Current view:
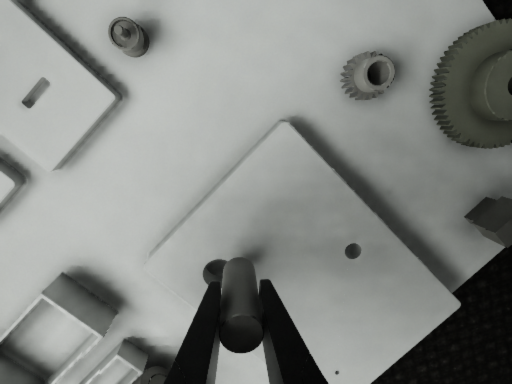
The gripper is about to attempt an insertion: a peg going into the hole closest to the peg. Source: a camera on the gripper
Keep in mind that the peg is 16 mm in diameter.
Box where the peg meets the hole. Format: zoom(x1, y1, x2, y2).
zoom(180, 210, 320, 350)
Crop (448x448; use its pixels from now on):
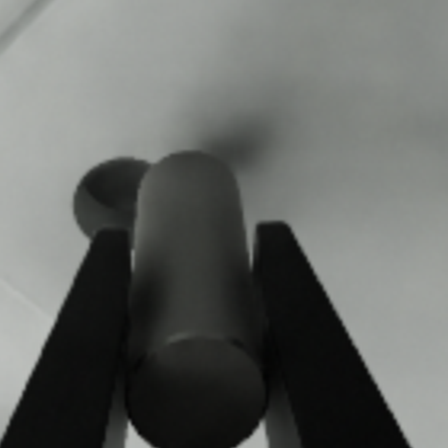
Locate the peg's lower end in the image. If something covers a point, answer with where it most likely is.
(188, 197)
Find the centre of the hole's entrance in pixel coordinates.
(124, 205)
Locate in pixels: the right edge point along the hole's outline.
(175, 204)
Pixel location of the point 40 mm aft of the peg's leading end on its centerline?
(195, 348)
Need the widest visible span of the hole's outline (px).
102 px
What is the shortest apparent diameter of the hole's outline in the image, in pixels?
92 px
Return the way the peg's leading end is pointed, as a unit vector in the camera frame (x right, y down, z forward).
[-0.07, -0.21, 0.98]
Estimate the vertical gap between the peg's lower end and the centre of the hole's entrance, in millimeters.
8.7 mm
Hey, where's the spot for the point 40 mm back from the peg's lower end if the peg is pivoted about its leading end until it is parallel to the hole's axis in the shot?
(198, 358)
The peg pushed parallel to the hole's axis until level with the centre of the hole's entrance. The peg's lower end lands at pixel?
(187, 171)
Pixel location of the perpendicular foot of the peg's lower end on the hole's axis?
(122, 232)
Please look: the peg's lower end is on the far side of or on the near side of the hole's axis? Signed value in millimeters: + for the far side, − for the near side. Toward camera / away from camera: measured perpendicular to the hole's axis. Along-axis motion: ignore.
-5.9
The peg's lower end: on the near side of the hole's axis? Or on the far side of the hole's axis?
Near side
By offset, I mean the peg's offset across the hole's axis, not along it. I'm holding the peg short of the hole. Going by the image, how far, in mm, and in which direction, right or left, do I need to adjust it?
10.3 mm, left
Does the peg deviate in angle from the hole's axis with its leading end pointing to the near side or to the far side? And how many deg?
Far side, 2°
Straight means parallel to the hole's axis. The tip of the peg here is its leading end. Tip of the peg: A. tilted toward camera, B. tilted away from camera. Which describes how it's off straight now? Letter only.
B
